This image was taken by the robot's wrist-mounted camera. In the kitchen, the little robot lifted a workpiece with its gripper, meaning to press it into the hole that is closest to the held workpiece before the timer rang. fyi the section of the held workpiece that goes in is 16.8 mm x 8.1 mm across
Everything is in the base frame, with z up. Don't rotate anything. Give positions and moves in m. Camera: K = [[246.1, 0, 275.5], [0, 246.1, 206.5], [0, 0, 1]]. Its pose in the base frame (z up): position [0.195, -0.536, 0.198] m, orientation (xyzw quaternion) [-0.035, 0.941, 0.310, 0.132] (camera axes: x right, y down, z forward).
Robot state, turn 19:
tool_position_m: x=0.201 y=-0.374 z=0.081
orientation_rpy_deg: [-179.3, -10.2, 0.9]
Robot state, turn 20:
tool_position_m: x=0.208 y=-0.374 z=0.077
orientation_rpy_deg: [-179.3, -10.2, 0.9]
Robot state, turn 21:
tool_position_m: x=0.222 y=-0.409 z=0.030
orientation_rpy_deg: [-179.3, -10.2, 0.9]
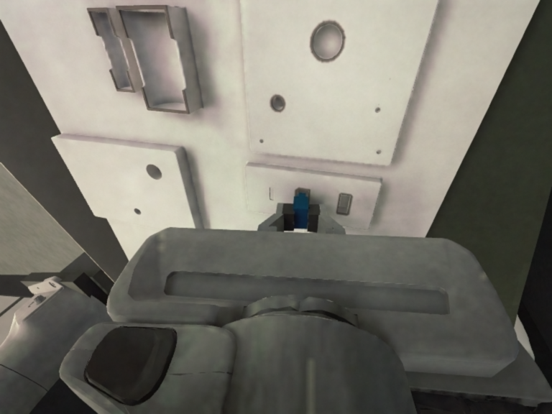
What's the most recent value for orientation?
[-179.3, -10.2, 0.9]
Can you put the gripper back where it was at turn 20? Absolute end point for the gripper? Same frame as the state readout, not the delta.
x=0.208 y=-0.374 z=0.077
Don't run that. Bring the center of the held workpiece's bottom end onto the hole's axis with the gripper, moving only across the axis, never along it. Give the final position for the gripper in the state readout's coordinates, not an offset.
x=0.222 y=-0.409 z=0.030
